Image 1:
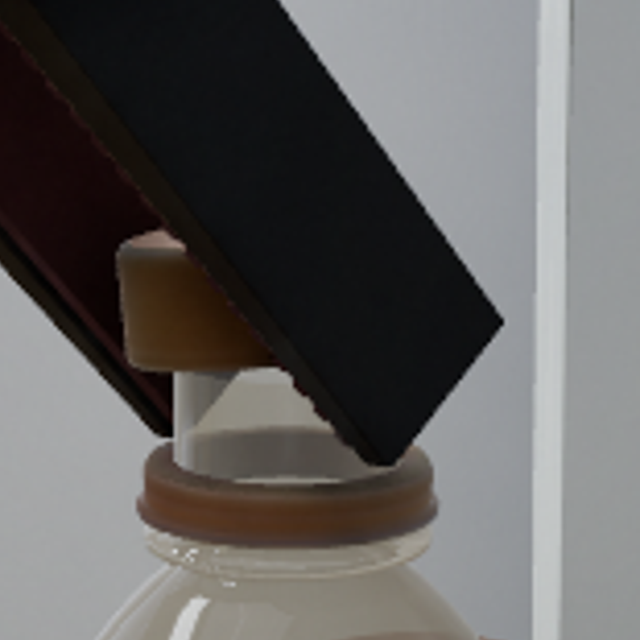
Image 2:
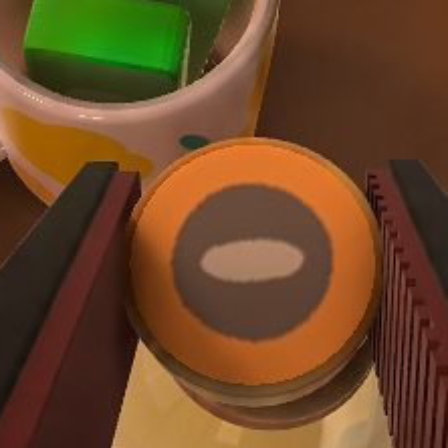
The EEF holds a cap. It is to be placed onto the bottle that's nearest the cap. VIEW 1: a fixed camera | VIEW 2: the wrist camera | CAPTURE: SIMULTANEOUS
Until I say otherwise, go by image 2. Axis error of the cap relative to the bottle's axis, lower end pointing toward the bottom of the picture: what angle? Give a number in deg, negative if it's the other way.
-4
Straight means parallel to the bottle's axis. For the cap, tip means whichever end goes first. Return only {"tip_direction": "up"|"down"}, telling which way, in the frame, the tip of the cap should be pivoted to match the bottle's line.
{"tip_direction": "down"}
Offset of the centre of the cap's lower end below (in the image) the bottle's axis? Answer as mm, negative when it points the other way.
-0.1
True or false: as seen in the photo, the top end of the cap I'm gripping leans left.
True
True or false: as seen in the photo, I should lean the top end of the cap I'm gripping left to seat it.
False
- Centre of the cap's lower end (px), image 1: (268, 346)
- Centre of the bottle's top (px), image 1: (288, 457)
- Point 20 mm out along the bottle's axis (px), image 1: (289, 285)
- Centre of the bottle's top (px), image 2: (273, 304)
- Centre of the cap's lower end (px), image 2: (253, 282)
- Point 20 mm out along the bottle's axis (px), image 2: (292, 268)
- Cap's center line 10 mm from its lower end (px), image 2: (252, 266)
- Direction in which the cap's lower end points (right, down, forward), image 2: [0.01, 0.27, 0.96]
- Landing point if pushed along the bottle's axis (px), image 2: (245, 303)
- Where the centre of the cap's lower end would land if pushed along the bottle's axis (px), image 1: (268, 450)
